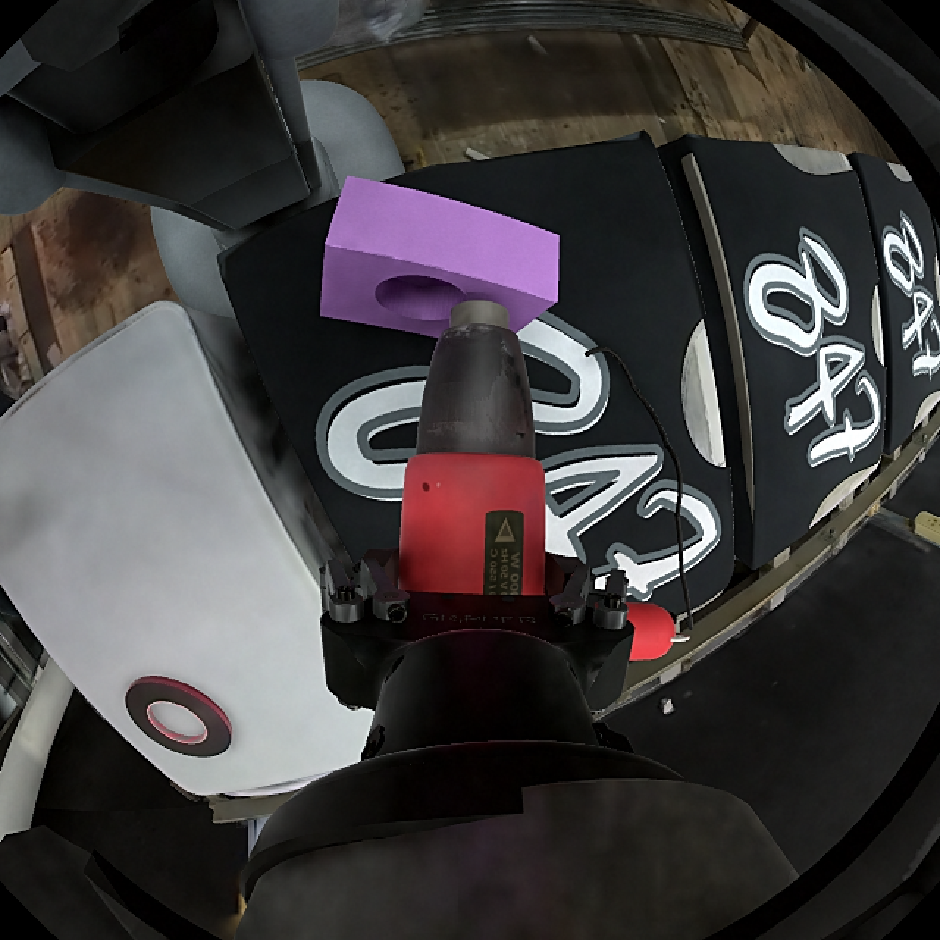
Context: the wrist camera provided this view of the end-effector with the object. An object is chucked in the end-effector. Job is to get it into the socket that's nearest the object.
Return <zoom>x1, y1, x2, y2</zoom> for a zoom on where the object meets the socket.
<zoom>280, 80, 760, 560</zoom>
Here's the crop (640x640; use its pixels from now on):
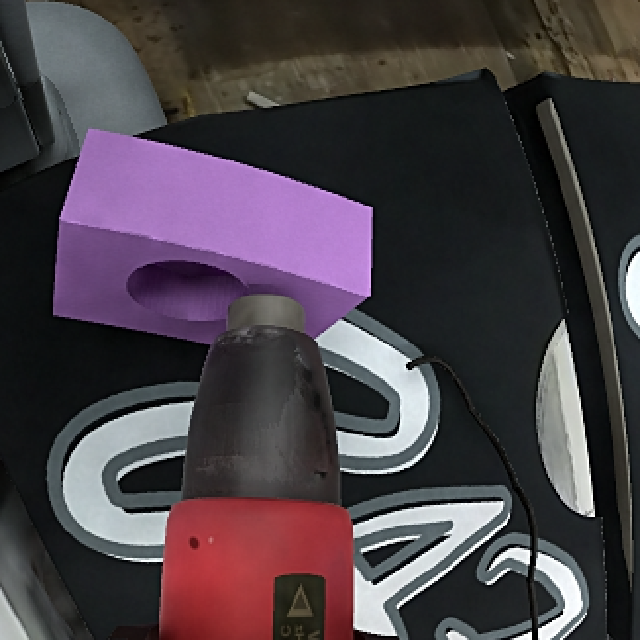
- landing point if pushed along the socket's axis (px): (267, 298)
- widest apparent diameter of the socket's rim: 126 px
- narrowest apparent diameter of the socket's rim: 58 px
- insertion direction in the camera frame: [0.10, -0.99, 0.11]
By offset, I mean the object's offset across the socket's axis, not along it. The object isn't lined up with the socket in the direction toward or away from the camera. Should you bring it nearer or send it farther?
Farther
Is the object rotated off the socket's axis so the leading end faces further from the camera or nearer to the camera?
nearer
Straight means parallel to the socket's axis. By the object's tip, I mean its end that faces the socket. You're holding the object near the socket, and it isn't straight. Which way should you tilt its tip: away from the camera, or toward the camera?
away
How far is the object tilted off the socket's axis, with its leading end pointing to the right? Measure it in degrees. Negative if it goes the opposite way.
-4
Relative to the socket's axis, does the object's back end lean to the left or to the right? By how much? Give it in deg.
4 degrees right
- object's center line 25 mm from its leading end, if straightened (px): (260, 365)
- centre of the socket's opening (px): (188, 293)
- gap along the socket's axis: 5.5 mm
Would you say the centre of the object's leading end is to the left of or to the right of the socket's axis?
right
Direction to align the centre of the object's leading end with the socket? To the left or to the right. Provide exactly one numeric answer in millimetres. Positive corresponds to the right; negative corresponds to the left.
-33.0
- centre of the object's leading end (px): (266, 310)
